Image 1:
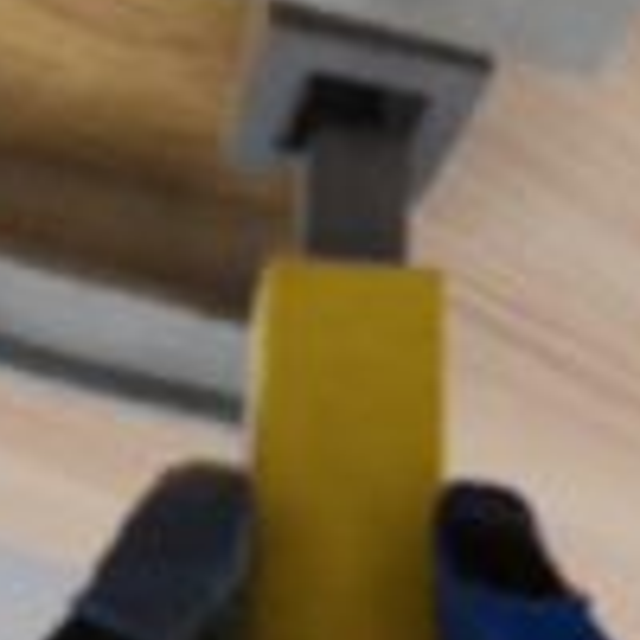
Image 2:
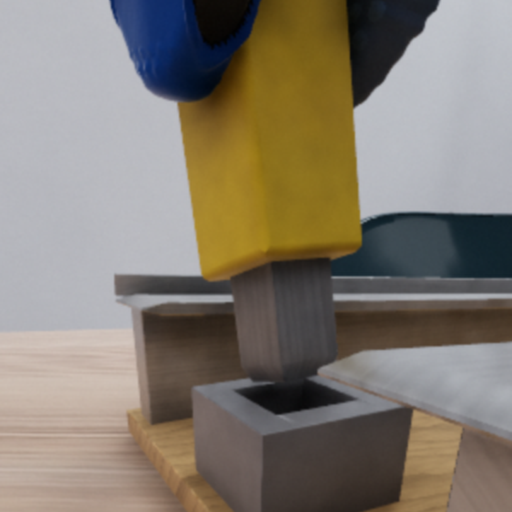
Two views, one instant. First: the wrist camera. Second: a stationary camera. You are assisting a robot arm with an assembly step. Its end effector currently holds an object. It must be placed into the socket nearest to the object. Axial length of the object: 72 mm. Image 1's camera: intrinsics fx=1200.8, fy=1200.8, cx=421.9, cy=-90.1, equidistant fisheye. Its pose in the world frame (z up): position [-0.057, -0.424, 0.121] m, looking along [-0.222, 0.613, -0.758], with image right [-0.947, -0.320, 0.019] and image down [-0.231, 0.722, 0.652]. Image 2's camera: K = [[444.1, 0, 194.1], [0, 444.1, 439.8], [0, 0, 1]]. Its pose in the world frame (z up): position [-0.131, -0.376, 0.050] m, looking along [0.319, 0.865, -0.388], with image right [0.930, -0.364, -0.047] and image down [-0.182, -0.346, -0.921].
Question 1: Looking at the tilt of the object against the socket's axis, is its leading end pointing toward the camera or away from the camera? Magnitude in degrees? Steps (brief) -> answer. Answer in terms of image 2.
If it were straight, the object would be seen about 75° from end-on
It's seen about 84° from end-on
Its rear end leans 84 - 75 = 9° away from the camera, so its leading end points toward the camera
Final answer: 9° toward

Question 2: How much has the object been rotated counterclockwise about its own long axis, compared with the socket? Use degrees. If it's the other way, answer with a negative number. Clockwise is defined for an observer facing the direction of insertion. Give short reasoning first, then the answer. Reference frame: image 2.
Across its leading end, its midline runs from (264, 382) to (313, 372)
Matched to the socket, that would run from (262, 382) to (315, 372)
So it's rolled about 7° counterclockwise
Final answer: +7

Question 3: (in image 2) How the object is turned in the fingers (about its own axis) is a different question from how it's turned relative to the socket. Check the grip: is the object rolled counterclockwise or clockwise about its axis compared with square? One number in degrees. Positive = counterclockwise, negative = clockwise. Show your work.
Across its leading end, its midline runs from (264, 382) to (313, 372)
Square in the fingers, that would run from (266, 382) to (311, 372)
So it's rolled about 5° clockwise
Final answer: -5
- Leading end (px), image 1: (353, 144)
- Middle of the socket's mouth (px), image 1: (350, 123)
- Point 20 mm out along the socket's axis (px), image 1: (347, 258)
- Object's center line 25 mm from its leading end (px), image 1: (344, 338)
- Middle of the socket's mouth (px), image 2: (292, 394)
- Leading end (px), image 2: (289, 377)
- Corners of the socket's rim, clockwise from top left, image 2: (235, 390), (304, 379), (355, 399), (277, 413)
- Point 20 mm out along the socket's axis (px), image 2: (297, 274)
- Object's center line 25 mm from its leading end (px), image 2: (274, 225)
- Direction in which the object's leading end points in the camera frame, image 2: [0.15, 0.97, 0.21]
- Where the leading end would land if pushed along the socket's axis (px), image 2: (289, 394)
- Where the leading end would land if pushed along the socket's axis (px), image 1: (353, 125)

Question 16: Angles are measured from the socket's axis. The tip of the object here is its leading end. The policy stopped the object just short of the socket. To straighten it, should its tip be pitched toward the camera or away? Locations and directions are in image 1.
Its tip should be pitched away from the camera.

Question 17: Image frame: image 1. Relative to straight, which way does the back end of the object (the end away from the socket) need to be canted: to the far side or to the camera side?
Camera side
